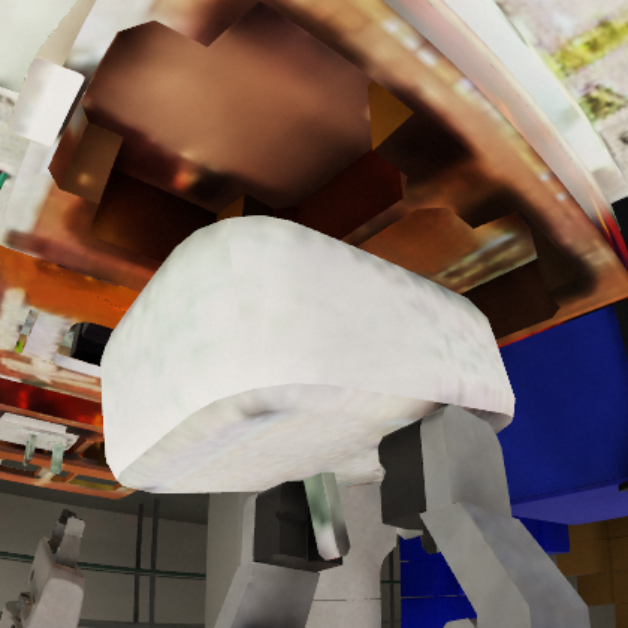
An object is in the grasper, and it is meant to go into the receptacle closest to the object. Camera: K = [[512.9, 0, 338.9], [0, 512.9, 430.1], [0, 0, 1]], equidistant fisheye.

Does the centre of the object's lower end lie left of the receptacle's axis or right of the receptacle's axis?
Right
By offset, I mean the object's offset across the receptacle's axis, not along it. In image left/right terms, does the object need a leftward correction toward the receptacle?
Yes
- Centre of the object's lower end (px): [304, 323]
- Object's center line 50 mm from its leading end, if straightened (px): [300, 561]
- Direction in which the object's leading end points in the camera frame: [-0.21, -0.94, 0.28]
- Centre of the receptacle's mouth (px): [222, 173]
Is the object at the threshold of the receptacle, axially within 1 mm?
No
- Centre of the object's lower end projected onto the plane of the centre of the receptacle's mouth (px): [309, 179]
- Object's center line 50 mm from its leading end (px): [354, 556]
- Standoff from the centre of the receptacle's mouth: 45 mm
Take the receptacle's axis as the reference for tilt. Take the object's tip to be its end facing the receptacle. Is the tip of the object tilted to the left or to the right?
The tip is tilted to the left.
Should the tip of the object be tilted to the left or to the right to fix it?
The tip should be tilted to the right.
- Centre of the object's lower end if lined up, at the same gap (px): [199, 317]
